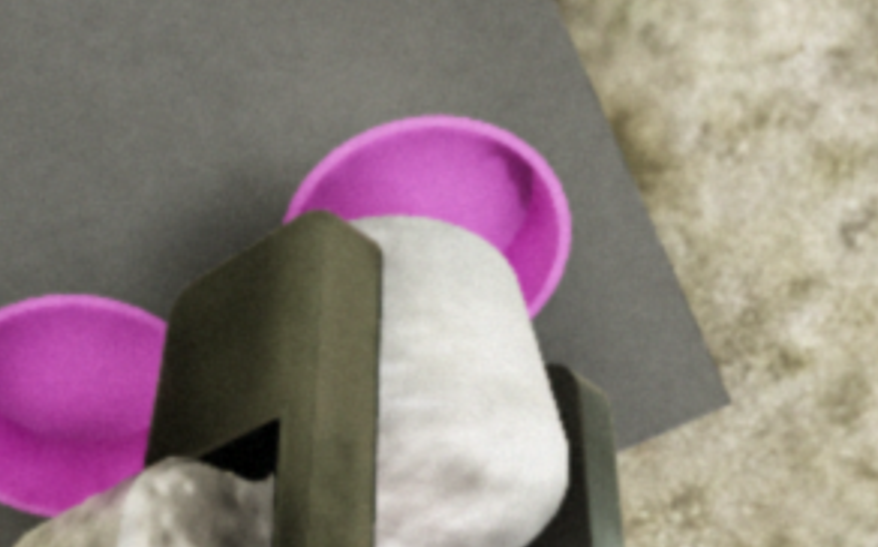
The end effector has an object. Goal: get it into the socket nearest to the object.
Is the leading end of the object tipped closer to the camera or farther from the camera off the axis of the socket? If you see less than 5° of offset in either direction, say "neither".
closer

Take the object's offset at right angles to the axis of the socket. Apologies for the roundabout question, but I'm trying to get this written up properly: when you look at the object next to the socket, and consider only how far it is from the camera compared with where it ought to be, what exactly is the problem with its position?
It's too close to the camera

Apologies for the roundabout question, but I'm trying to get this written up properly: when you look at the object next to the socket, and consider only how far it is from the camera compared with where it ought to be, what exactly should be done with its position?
Move it farther from the camera

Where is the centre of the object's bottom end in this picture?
[378, 324]

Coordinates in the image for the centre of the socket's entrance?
[426, 248]

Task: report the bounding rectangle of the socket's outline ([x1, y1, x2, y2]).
[291, 127, 558, 357]

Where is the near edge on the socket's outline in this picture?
[399, 131]

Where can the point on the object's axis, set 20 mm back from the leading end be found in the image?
[408, 490]

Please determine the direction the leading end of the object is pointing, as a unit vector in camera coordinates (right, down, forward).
[-0.11, -0.63, 0.77]

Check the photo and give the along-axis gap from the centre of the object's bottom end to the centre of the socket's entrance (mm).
20 mm

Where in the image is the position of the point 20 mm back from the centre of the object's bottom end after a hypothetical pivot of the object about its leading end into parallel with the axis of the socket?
[406, 460]

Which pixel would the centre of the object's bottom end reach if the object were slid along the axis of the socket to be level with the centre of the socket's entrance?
[358, 222]
